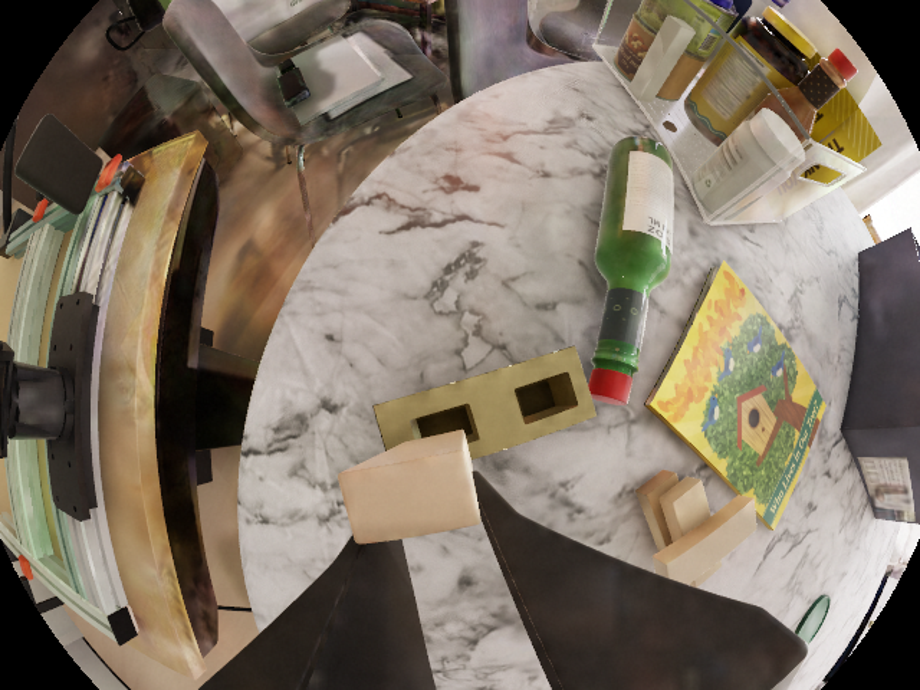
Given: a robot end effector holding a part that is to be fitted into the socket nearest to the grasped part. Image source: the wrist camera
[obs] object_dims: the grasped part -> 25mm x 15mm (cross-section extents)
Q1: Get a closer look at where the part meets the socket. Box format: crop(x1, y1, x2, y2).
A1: crop(360, 370, 540, 550)
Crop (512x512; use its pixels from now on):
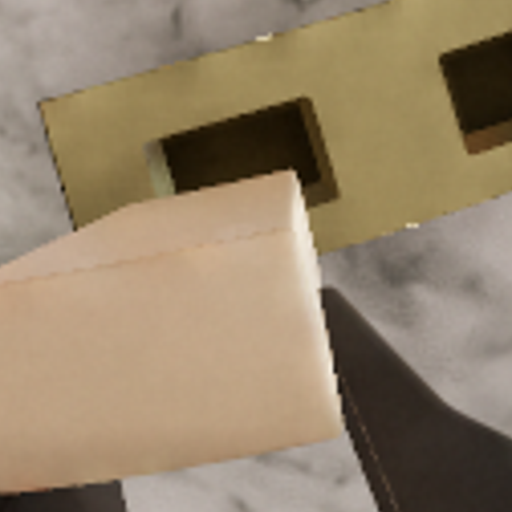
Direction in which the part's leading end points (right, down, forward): [0.01, 0.19, 0.98]
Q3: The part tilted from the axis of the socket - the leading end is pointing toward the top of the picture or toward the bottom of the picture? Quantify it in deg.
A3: Down, 1 deg
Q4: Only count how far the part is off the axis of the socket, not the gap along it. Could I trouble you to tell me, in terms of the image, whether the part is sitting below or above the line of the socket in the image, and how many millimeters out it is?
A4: Below, 9.0 mm
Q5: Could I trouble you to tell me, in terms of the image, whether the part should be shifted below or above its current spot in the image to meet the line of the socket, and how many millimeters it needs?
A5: Above, 9.0 mm
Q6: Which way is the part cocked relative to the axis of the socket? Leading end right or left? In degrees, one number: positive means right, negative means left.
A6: 3
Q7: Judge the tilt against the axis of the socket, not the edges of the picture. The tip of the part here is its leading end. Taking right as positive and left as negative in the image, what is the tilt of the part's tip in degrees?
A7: 3°
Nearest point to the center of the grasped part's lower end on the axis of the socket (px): (241, 176)
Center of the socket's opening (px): (241, 171)
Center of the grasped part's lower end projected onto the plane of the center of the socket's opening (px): (221, 230)
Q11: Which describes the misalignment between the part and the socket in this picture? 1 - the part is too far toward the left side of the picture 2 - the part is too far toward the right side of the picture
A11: 1
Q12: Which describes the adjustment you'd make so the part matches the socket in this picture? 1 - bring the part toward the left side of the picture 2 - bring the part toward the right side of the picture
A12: 2
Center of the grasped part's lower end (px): (220, 238)
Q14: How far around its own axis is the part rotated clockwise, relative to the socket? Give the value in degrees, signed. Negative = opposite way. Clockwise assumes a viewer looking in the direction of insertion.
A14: 3
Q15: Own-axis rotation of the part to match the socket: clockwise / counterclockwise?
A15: Counterclockwise
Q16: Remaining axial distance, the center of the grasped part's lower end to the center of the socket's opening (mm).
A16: Hard to tell from nearly end-on: probably 6 to 21 mm. A side view would help.
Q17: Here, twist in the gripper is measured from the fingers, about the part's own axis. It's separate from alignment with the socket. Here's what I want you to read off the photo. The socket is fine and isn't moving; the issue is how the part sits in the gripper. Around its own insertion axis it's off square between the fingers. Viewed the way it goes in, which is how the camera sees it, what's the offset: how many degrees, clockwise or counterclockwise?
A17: 6 degrees clockwise
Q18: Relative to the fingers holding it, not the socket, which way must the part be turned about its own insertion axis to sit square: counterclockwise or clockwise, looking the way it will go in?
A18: Counterclockwise
